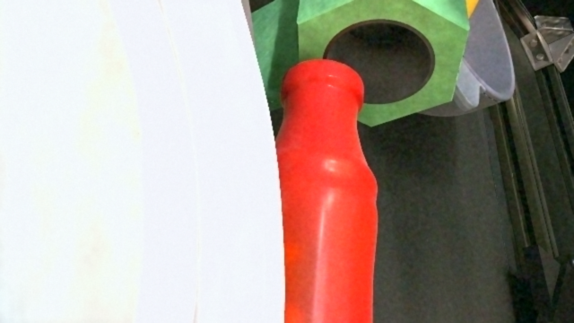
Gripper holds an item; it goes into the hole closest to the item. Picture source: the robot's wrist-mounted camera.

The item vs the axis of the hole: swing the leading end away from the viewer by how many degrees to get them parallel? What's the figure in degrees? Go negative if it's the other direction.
+8.3

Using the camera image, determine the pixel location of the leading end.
[322, 83]

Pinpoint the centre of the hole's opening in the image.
[377, 64]

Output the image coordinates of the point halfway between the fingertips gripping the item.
[288, 291]

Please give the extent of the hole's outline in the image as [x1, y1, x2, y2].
[326, 22, 430, 101]

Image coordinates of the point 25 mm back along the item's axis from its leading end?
[315, 166]

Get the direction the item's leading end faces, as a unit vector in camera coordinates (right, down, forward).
[0.10, -0.85, 0.51]

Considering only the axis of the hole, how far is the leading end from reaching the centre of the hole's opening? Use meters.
0.0088 m

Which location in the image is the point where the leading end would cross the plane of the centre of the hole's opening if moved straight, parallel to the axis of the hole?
[325, 61]

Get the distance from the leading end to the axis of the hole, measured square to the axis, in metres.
0.0141 m
